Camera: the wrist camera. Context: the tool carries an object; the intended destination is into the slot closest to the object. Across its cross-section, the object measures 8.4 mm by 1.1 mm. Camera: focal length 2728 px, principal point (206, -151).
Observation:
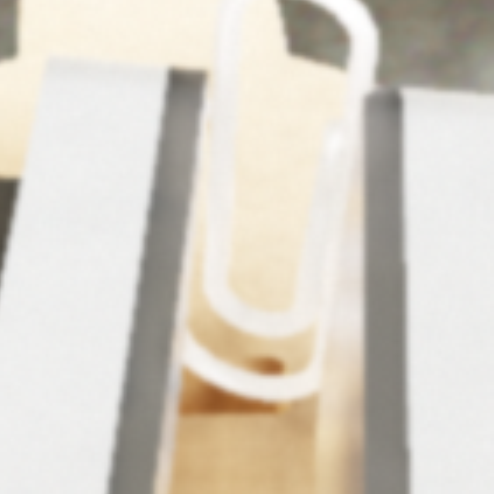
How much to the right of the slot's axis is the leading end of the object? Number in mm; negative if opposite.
2.8
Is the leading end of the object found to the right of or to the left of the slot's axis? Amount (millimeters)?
2.8 mm right
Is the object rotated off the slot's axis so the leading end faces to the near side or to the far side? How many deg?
0°
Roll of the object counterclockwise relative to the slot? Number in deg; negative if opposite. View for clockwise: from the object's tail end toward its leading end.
-22
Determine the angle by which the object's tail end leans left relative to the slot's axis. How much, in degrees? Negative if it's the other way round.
1
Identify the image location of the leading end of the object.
(243, 390)
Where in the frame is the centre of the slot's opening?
(182, 386)
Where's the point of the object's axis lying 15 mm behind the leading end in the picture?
(265, 192)
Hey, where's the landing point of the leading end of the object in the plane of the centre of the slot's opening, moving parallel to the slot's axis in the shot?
(241, 400)
